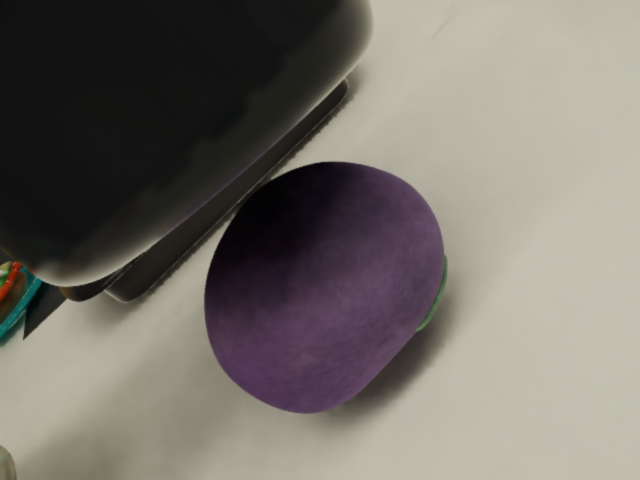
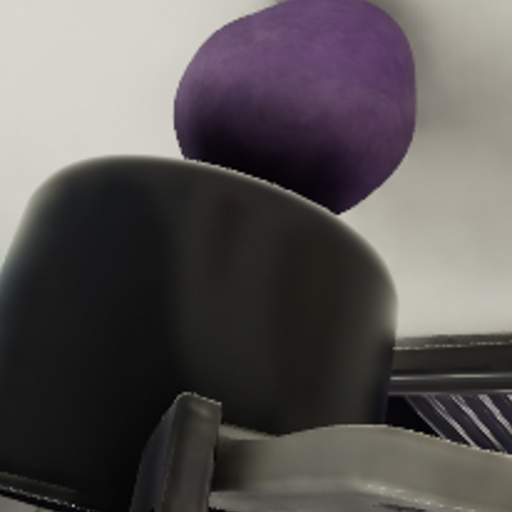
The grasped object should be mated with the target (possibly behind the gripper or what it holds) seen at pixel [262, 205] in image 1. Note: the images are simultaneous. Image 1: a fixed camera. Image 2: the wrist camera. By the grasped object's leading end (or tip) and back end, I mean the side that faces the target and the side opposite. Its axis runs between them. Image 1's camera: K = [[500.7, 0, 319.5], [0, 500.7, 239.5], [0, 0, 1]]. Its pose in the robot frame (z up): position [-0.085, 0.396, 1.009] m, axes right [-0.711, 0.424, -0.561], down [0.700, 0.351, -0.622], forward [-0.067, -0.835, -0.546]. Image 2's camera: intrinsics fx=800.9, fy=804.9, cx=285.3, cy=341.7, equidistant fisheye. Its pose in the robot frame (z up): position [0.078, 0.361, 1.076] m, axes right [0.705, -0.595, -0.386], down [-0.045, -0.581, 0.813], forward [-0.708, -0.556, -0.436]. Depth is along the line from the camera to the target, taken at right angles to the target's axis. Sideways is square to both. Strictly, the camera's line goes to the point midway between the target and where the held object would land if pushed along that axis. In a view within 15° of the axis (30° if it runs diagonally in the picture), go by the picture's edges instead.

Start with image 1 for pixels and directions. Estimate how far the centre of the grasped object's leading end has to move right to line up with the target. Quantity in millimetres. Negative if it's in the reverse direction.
-2.7
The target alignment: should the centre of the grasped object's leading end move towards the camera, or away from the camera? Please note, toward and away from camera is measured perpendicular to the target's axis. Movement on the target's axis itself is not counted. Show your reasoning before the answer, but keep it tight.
Image 1: leading end at [233, 160], target at [262, 205]
Image 2: leading end at [217, 233], target at [238, 187]
Let g be the gap along the axis, d the offset away from image 1's camera, and s the offset to the right in image 1
s ≈ 2.7 mm
In image 1 it looks 14.2 mm out along the axis: 0.9 g + 0.44 d = 14.2
In image 2 it looks 1.5 mm across the axis (right is positive): 0.85 d - 0.52 s = 1.5
Solving: g = 14.1 mm, d = 3.4 mm
Answer: towards
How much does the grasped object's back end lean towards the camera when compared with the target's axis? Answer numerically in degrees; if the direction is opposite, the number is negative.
-16
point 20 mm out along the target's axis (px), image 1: [213, 154]
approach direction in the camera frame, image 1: [0.56, 0.62, 0.55]
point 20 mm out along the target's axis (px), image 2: [207, 240]
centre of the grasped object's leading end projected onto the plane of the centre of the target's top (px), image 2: [238, 196]
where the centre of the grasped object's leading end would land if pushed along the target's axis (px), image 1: [265, 195]
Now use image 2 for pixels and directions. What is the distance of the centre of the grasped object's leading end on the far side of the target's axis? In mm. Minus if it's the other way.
4.1
